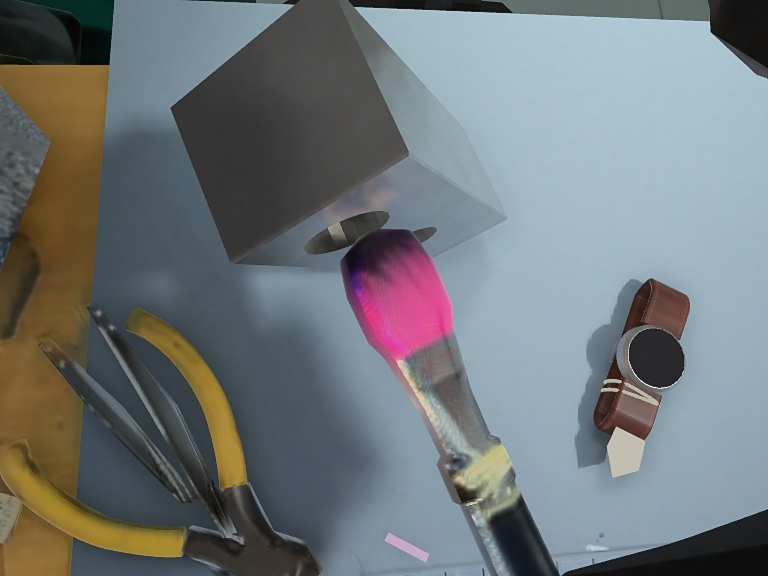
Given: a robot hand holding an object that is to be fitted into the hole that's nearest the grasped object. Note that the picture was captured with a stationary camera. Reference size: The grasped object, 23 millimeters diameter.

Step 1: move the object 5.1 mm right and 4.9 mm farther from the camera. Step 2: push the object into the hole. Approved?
No. That move goes the wrong way. Tilt the object's tail end 2.3 degrees farther from the camera, pivoting on its leading end. Move the object 5.1 mm left and 4.9 mm farther from the camera. Then guide it straight in.
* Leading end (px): (370, 236)
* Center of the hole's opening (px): (347, 233)
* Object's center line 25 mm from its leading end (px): (411, 327)
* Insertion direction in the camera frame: [-0.40, -0.90, 0.16]
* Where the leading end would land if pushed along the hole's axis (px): (363, 220)
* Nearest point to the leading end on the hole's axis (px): (354, 249)
